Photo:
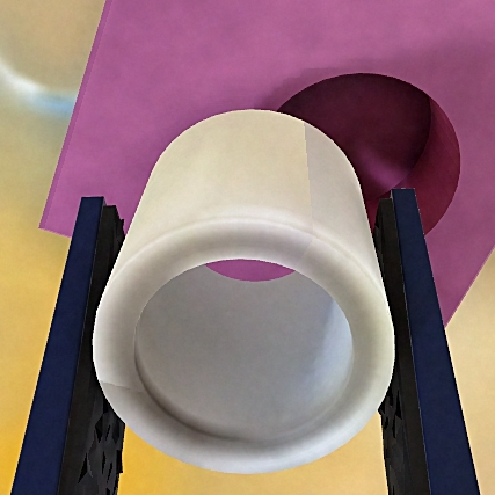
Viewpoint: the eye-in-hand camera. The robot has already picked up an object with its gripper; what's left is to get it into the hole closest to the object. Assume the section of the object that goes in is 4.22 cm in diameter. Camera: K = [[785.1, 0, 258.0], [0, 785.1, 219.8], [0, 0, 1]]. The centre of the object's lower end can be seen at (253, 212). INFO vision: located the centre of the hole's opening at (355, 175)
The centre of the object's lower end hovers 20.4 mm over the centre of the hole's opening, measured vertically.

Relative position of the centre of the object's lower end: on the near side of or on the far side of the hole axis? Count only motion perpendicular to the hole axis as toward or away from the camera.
near side
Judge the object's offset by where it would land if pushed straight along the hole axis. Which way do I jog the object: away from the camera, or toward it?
away
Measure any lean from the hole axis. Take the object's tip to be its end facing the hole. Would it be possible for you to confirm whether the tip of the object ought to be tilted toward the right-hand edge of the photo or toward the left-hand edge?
It ought to be tilted toward the left-hand edge.
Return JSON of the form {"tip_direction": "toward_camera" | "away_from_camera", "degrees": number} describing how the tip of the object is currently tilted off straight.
{"tip_direction": "away_from_camera", "degrees": 4}
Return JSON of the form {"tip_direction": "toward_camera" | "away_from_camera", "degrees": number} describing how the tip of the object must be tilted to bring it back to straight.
{"tip_direction": "toward_camera", "degrees": 4}
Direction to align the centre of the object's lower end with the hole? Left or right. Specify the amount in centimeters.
right, 2.19 cm
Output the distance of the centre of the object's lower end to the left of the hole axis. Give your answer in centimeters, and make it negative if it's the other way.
2.19
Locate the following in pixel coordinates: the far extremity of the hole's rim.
(369, 262)
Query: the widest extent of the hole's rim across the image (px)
212 px
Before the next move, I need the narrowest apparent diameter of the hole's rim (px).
188 px
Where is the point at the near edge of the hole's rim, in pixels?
(339, 75)
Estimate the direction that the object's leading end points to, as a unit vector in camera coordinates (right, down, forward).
[0.02, -0.43, 0.90]
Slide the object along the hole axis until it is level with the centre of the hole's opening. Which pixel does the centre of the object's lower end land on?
(251, 168)
